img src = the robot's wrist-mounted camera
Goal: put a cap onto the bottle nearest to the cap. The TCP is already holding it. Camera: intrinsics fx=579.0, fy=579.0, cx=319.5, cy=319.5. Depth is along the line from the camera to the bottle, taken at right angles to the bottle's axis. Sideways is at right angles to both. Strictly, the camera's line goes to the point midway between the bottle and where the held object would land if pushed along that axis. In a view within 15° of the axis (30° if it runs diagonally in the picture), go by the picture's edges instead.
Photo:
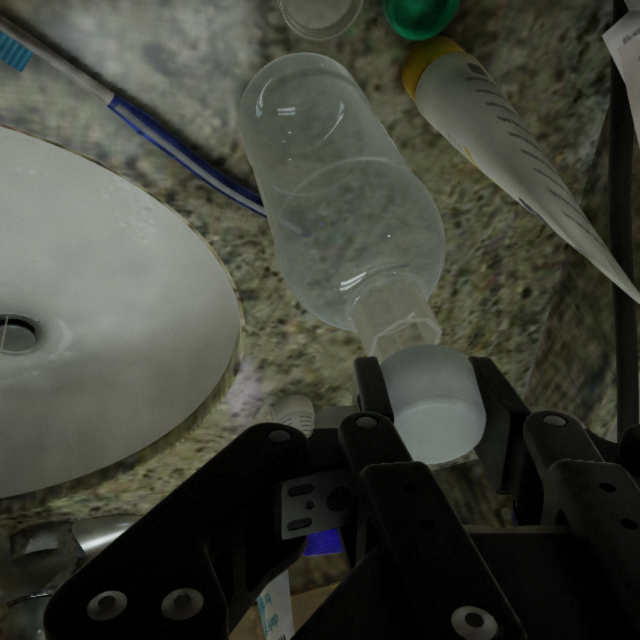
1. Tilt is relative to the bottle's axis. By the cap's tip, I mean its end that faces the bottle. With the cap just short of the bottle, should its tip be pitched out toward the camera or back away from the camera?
Out toward the camera
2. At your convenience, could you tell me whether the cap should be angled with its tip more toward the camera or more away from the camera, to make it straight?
Toward
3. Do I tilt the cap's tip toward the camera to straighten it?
Yes.
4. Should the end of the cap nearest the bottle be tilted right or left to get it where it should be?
left
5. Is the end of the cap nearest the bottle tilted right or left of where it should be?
right
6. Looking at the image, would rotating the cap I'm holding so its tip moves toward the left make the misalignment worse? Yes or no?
No
